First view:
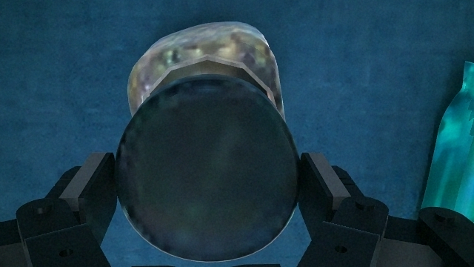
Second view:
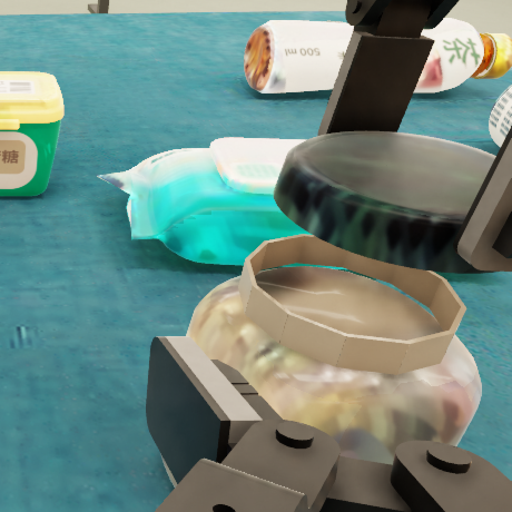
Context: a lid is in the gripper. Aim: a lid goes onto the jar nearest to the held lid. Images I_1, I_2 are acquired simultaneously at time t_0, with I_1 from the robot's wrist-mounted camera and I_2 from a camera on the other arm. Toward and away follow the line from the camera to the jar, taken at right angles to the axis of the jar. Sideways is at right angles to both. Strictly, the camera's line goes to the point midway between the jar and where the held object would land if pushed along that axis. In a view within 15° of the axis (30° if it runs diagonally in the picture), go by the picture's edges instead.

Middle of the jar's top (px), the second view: (350,282)
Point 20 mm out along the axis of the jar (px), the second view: (369,226)
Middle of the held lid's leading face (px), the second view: (395,213)
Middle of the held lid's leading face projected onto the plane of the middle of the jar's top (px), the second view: (370,281)
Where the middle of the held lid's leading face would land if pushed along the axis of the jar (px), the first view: (210,145)
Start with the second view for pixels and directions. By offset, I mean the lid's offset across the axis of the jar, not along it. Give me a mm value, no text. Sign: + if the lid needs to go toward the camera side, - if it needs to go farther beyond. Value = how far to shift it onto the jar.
4
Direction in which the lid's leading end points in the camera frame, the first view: [-0.06, -0.29, 0.95]
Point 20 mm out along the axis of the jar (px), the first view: (209,143)
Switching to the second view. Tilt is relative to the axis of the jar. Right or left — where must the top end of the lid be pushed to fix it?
It must be pushed to the left.
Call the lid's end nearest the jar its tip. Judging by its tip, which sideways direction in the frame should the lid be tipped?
Right
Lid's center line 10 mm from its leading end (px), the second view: (407,183)
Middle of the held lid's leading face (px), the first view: (210,164)
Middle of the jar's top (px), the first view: (209,130)
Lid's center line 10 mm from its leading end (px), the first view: (210,174)
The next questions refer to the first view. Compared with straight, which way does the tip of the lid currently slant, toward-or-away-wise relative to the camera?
Toward the camera
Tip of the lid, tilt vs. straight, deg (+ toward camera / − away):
2°
